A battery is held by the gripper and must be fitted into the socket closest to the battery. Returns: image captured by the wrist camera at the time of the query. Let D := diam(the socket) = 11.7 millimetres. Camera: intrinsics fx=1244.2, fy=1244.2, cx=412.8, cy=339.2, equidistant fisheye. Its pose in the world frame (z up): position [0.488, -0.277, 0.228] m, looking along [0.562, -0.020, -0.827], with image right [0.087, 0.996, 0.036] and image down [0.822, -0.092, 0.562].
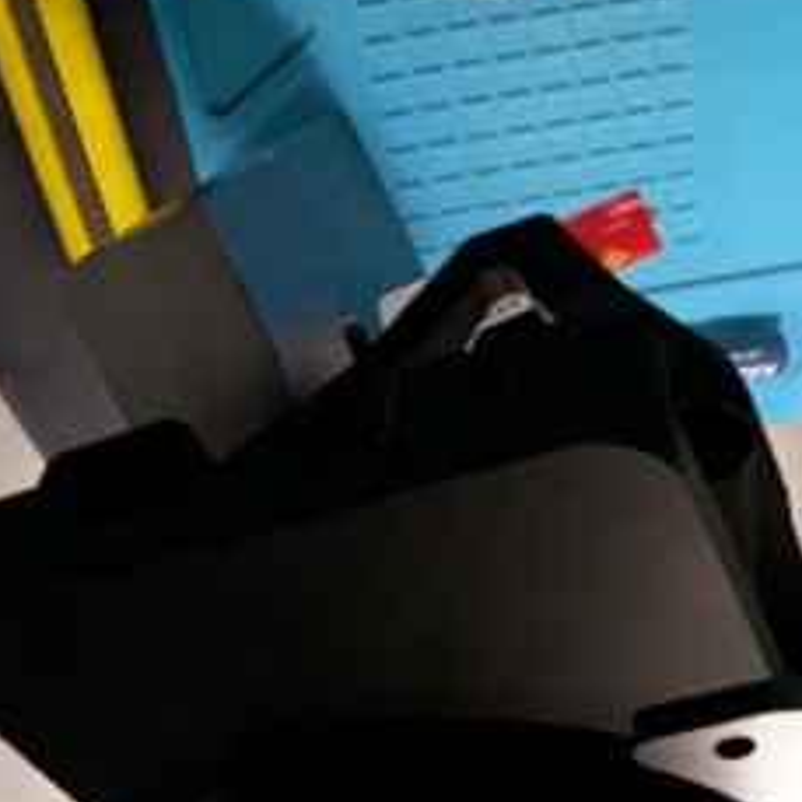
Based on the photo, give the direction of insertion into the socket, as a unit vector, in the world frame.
[0.37, -0.93, 0.00]
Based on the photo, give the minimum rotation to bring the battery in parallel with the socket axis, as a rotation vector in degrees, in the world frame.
[0, 0, 1]
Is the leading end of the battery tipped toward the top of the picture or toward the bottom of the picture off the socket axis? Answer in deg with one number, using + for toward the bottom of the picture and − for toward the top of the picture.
-0.5
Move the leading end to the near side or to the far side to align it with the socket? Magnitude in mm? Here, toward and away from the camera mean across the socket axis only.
near side, 10.1 mm
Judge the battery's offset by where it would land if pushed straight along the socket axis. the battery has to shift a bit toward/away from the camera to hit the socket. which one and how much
toward, 10.1 mm
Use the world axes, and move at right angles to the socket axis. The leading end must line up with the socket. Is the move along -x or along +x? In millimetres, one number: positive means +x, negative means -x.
-4.8
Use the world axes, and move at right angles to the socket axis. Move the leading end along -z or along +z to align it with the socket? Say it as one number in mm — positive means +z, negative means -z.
+8.6
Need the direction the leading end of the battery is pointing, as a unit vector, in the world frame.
[0.36, -0.93, 0.00]
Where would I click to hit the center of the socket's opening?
(359,345)
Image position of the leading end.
(393,330)
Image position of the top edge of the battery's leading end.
(379,299)
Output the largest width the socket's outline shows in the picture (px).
79 px
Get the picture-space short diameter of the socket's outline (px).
21 px
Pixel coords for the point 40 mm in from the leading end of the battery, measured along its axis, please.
(632,226)
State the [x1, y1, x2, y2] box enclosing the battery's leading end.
[377, 299, 407, 361]
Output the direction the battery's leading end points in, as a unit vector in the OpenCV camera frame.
[-0.90, 0.39, 0.22]
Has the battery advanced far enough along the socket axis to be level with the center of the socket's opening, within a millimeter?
no
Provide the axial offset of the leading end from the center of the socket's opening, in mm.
3.1 mm
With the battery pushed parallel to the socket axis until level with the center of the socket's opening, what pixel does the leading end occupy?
(375,338)
